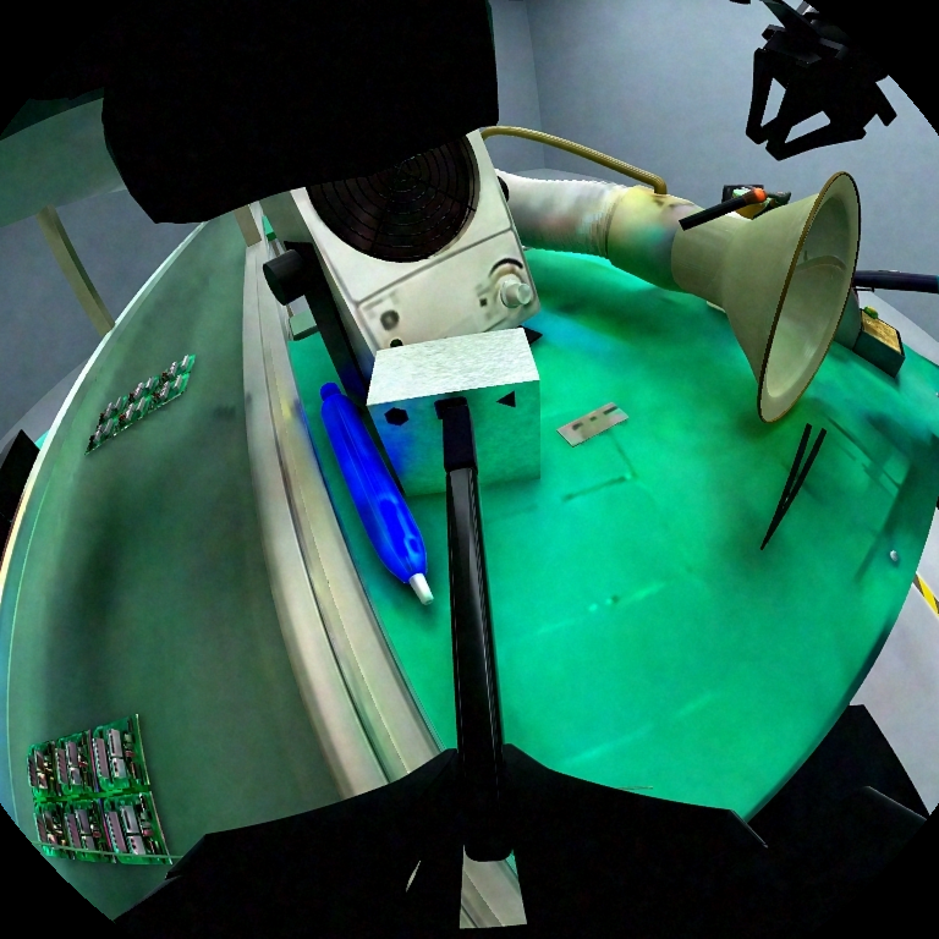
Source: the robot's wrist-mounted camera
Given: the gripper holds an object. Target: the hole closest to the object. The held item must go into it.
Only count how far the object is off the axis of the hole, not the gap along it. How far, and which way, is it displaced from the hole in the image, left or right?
2.4 mm right
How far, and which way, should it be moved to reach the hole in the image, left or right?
2.4 mm left
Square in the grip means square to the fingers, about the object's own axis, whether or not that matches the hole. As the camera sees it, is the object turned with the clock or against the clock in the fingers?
against
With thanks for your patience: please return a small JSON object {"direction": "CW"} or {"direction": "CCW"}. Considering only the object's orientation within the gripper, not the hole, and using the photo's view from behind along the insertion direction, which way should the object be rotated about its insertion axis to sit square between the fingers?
{"direction": "CW"}
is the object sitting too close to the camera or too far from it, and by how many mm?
too close to the camera, 2.2 mm
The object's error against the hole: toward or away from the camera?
Toward
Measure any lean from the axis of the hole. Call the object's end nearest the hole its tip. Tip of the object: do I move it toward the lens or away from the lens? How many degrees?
Toward the lens, 3°
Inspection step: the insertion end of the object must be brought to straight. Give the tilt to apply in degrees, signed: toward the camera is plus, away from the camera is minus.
3°
